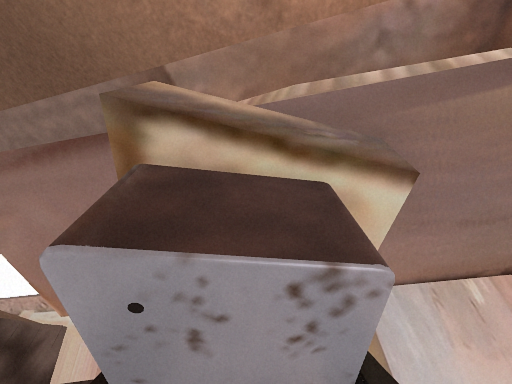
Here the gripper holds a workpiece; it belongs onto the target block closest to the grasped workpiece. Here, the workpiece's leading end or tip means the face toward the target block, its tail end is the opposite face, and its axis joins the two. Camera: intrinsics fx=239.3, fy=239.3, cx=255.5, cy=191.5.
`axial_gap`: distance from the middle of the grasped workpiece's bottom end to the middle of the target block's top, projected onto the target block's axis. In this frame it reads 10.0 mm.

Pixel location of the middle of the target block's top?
(243, 280)

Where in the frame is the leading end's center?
(240, 306)

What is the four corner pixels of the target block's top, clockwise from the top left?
(98, 98), (434, 147), (313, 368), (150, 344)

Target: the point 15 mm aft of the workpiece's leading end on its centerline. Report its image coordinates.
(239, 343)

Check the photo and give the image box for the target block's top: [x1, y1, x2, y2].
[98, 98, 434, 368]

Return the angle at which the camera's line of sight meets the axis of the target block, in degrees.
52

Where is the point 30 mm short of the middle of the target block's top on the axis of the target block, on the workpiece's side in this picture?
(232, 354)

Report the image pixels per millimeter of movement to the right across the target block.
2.2

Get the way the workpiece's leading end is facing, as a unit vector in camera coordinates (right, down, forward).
[-0.05, -0.47, 0.88]

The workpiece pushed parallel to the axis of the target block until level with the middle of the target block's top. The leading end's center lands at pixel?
(243, 286)

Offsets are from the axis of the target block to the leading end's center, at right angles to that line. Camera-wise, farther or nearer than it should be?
Farther

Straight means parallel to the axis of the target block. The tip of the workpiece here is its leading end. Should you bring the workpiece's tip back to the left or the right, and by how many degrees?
The right, 7°

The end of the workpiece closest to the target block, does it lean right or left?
It leans left.

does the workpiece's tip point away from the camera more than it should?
yes

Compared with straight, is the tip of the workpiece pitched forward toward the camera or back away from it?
The tip is pitched back away from the camera.

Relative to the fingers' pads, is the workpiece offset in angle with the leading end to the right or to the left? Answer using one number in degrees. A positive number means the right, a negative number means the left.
-1

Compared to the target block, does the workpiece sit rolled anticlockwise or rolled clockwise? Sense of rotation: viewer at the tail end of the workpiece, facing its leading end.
Anticlockwise

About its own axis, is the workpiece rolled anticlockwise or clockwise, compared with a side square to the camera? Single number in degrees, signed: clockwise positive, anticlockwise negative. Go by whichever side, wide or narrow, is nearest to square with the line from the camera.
-2

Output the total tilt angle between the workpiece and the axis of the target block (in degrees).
8
